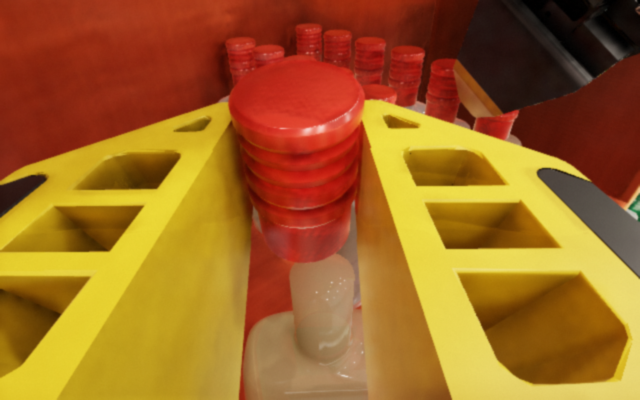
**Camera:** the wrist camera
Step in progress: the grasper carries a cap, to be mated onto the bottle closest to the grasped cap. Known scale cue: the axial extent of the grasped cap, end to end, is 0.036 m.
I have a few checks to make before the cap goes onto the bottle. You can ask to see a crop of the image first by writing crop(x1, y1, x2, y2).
crop(110, 0, 490, 380)
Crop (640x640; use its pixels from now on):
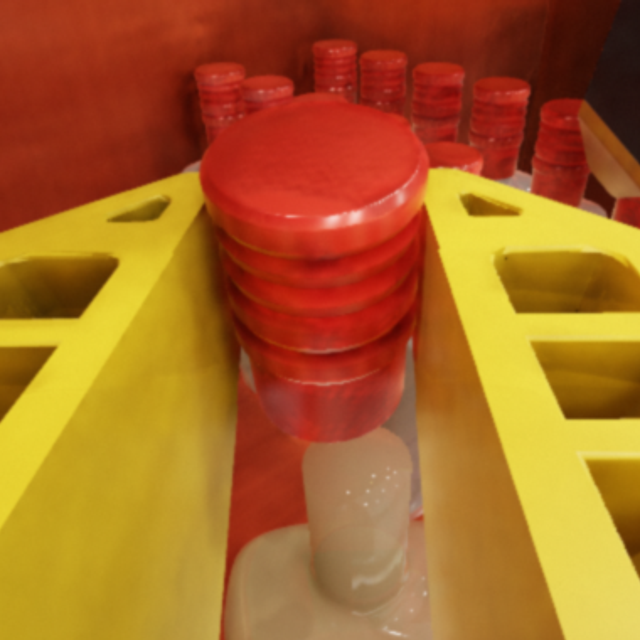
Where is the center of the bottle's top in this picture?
(357, 463)
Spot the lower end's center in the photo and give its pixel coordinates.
(330, 382)
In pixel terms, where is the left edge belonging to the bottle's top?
(301, 465)
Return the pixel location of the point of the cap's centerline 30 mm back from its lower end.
(317, 207)
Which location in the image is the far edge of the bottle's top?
(354, 422)
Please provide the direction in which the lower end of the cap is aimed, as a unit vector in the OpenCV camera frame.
[0.02, 0.67, 0.74]
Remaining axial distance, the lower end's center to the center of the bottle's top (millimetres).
21.0 mm
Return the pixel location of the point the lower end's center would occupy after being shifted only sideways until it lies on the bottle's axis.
(354, 368)
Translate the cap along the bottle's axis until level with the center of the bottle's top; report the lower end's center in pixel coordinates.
(336, 476)
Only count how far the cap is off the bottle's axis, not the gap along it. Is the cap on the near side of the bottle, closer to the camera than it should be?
Yes
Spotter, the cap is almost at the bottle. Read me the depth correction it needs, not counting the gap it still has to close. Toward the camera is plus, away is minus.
-2.7 mm
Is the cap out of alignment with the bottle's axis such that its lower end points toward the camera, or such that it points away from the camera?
away
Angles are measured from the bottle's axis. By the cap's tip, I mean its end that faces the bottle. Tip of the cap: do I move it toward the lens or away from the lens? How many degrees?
Toward the lens, 10°
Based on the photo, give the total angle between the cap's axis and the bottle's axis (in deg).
10 degrees
